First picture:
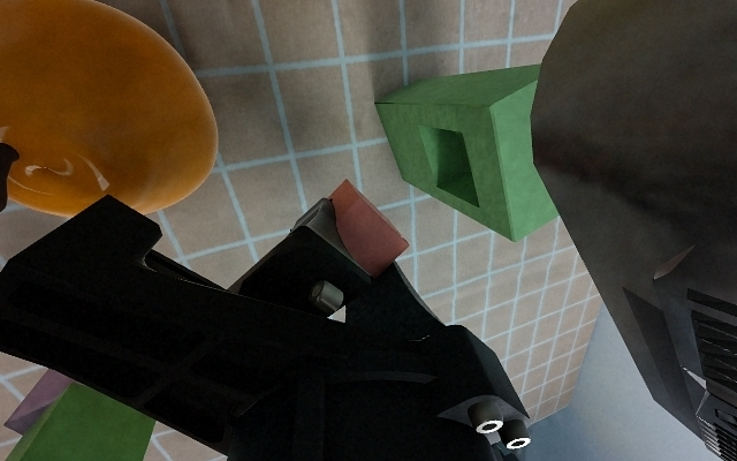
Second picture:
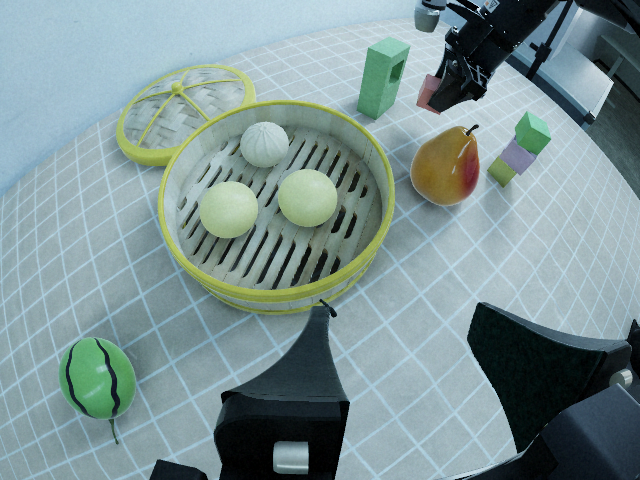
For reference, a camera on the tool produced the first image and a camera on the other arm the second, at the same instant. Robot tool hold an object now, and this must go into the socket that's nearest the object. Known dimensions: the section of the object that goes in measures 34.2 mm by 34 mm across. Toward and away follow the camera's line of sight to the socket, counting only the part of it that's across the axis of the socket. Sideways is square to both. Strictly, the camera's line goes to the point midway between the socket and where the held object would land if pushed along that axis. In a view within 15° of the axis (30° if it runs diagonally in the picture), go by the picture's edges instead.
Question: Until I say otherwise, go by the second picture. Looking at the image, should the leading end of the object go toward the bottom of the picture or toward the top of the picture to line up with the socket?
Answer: up
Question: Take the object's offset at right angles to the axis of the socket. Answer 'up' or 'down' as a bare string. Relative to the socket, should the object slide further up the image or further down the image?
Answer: up
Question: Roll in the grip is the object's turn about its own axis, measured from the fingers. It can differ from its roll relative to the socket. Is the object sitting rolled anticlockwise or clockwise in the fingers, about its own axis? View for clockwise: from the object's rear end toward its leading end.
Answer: anticlockwise
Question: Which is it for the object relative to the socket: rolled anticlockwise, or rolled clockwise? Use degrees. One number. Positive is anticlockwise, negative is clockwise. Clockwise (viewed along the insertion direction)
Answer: 4
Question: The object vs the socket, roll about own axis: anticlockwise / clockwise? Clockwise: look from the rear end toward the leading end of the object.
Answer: anticlockwise
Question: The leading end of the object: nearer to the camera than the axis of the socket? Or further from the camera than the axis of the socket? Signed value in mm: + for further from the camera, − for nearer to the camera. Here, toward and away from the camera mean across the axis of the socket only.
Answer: 8.5
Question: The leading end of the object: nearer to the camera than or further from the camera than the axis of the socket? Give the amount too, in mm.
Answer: further, 8.5 mm
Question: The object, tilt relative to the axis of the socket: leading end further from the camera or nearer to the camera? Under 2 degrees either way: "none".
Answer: nearer
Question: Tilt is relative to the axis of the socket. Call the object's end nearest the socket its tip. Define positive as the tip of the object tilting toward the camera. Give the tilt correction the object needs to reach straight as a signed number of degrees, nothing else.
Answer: -18
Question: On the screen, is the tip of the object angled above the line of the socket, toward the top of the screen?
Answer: No
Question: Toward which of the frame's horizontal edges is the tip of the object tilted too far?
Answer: Toward the bottom edge
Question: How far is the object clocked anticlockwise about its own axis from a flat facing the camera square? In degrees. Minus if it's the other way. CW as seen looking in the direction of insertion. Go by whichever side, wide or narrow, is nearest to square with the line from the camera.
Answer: 36
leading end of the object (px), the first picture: (376,209)
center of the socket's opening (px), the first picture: (447,164)
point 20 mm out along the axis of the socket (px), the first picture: (410,185)
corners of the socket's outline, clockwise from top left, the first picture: (417,125), (462,132), (480,208), (436,187)
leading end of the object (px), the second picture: (421,89)
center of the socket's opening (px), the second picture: (395,73)
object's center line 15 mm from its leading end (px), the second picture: (432,93)
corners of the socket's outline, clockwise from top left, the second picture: (392,67), (404,58), (398,79), (386,89)
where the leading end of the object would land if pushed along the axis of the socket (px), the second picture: (396,76)
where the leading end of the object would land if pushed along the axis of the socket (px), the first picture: (442,172)
